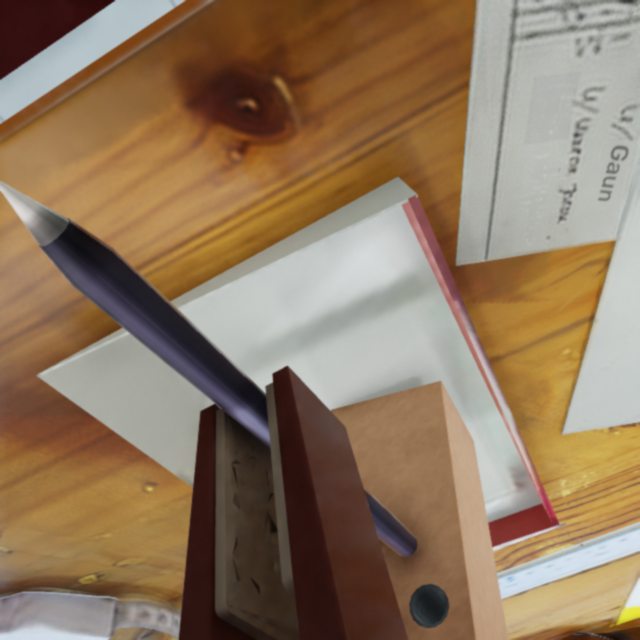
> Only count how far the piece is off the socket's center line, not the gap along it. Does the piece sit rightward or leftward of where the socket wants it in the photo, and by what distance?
Leftward, 3 mm
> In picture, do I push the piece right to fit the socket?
Yes
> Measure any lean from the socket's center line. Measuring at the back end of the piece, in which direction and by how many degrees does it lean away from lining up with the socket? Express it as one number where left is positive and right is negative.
+3°
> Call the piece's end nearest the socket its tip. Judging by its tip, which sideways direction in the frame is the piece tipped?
Right
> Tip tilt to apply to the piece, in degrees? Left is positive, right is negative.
+3°
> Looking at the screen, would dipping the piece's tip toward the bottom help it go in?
Yes
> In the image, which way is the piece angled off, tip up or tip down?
Tip up
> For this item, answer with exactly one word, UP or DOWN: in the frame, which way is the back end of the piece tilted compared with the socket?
DOWN
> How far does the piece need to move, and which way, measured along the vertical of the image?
16 mm toward the bottom
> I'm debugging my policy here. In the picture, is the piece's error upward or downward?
Upward
